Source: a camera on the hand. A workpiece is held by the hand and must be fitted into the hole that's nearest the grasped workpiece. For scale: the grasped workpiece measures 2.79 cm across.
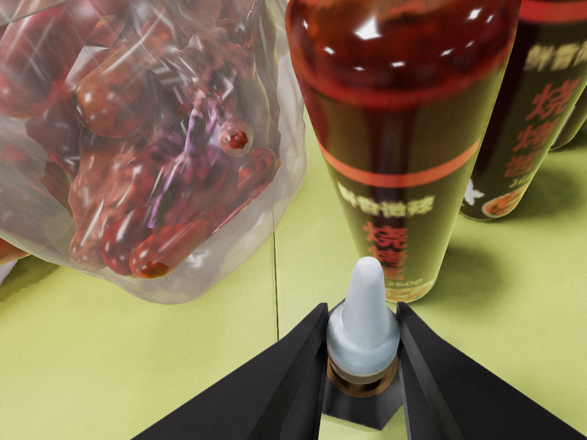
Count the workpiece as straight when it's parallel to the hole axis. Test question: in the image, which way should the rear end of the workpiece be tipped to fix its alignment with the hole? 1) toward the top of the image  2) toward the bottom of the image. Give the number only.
2
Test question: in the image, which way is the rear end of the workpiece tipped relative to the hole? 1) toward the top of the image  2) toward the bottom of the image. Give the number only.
1
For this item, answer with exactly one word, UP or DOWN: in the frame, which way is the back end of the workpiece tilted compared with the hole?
UP
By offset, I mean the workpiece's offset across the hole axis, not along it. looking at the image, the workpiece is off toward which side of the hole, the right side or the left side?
the left side
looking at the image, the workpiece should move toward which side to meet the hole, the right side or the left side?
the right side
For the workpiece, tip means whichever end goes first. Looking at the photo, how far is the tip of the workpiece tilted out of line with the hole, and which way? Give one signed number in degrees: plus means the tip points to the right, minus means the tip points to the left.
8°
